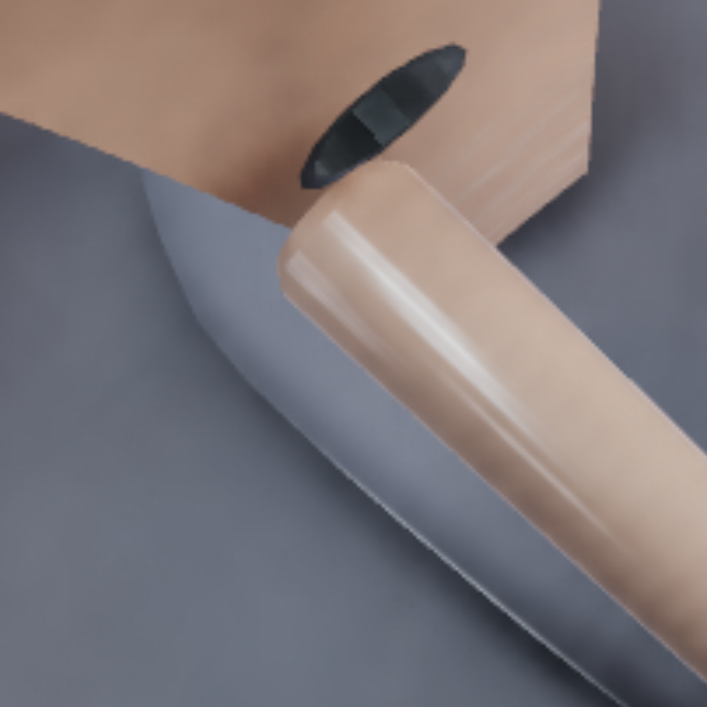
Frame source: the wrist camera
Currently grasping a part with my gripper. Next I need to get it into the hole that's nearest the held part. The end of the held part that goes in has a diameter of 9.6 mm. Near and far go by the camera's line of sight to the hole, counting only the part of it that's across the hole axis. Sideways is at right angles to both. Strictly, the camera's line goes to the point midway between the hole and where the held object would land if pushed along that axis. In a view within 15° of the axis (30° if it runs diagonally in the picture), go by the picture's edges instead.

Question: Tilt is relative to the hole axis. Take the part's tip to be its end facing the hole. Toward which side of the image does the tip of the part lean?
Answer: Left
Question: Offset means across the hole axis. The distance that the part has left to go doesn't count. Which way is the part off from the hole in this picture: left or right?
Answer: left
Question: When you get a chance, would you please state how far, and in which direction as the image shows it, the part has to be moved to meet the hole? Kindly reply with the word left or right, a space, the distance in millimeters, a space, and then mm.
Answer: right 6 mm
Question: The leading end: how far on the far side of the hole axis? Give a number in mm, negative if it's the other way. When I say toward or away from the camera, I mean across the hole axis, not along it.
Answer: -8
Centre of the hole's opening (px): (383, 117)
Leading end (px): (328, 214)
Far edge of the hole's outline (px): (394, 136)
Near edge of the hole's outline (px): (369, 95)
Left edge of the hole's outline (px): (316, 175)
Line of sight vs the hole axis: 72°
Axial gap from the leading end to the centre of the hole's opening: 5 mm
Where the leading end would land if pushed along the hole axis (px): (278, 156)
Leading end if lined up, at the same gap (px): (428, 169)
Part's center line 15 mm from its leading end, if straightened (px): (498, 407)
